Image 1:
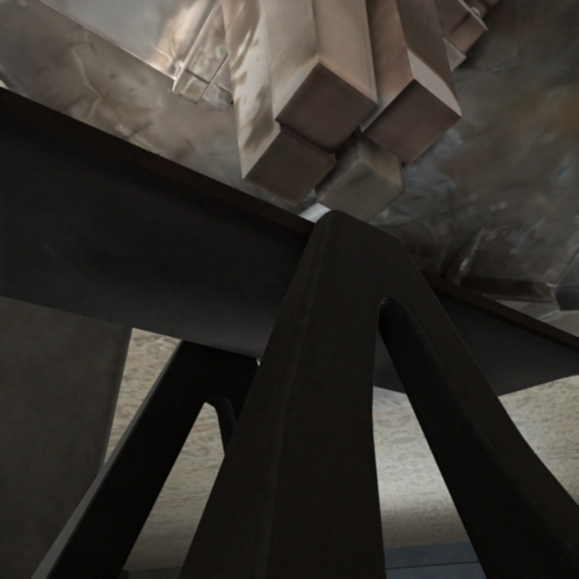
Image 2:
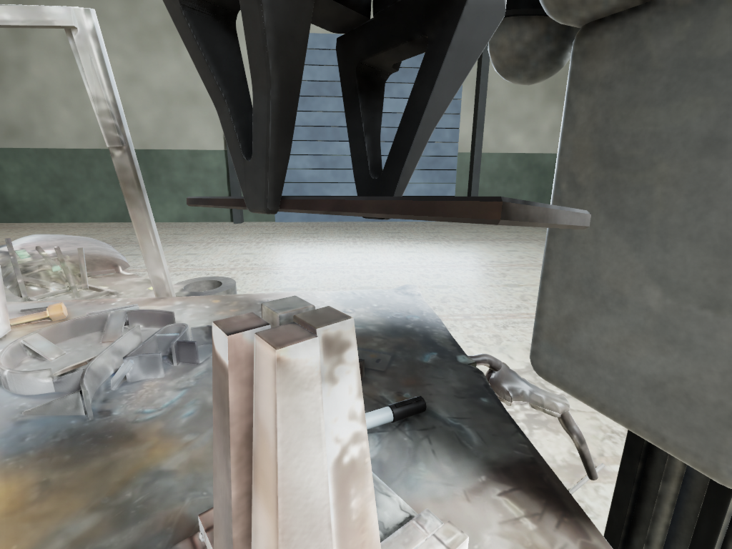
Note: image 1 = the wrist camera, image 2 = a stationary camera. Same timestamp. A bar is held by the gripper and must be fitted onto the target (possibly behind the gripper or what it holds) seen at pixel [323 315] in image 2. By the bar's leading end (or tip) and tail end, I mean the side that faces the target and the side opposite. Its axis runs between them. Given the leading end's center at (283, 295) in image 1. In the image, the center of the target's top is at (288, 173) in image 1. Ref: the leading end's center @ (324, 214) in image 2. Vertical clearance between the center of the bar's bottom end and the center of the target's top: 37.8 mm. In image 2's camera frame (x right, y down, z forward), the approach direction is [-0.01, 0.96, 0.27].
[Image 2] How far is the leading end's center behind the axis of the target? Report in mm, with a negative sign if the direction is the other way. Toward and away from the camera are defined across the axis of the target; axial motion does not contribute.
-2.2
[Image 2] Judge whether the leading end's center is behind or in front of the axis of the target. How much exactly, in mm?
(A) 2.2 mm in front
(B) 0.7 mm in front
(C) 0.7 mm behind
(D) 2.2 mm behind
A
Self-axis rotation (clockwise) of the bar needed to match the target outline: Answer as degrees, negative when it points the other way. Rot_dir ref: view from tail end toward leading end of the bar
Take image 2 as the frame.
1
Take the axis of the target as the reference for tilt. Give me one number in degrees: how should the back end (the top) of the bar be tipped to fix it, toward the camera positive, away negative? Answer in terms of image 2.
+7°
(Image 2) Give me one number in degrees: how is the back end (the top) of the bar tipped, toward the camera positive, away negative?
-7°
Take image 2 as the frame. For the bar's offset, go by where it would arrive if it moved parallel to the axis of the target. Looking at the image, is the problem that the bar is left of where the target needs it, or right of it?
It's right of it.
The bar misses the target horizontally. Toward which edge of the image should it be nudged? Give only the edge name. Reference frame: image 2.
left
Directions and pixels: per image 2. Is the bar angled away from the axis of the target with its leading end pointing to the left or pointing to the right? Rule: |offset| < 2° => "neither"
left
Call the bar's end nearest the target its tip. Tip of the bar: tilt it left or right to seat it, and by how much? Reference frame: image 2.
Right by 4°
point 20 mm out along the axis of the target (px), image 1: (290, 233)
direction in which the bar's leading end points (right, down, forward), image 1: [-0.01, -0.87, 0.50]
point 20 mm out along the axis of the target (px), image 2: (322, 263)
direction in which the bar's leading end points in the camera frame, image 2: [-0.06, 0.99, 0.15]
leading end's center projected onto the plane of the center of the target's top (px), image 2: (326, 318)
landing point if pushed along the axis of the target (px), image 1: (280, 167)
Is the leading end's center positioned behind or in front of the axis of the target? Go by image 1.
in front
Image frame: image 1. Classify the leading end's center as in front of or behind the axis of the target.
in front
